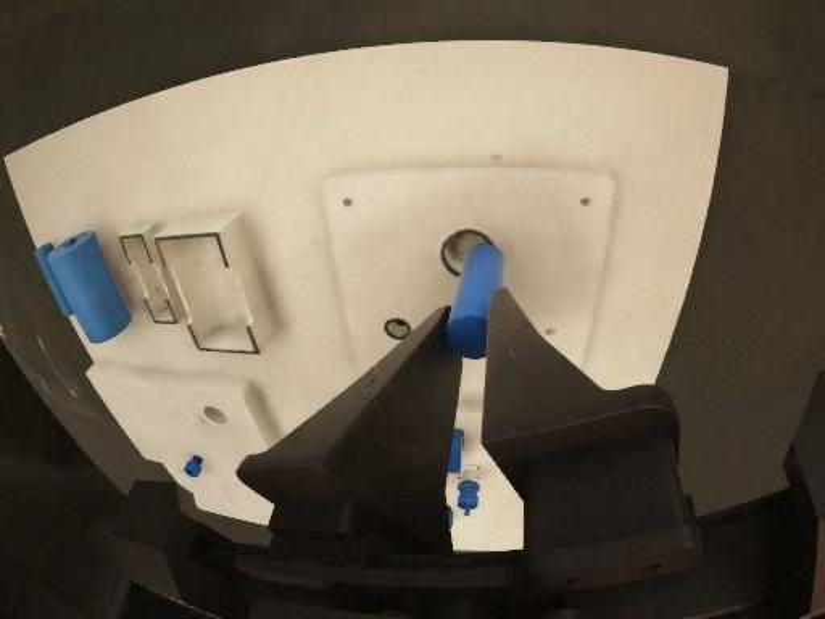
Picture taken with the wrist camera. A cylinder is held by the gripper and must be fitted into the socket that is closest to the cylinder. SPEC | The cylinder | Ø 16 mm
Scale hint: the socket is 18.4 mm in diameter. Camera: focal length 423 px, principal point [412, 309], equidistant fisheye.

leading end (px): [484, 261]
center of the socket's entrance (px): [468, 254]
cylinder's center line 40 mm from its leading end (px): [475, 320]
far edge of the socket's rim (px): [468, 274]
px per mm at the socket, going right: 2.5
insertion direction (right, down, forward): [0.13, -0.58, 0.81]
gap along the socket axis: 6 mm
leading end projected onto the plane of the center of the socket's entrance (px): [484, 255]

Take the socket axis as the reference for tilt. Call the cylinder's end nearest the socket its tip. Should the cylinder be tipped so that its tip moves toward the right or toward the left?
Its tip should move toward the left.

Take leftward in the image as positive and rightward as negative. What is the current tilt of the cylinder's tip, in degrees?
-4.8°

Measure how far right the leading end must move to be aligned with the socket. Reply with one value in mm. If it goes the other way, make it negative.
-6

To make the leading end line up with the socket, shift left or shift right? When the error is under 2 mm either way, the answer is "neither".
left

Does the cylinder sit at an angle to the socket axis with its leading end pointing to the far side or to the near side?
far side

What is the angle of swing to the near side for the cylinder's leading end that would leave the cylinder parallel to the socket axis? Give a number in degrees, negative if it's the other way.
2.6
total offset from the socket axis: 6 mm
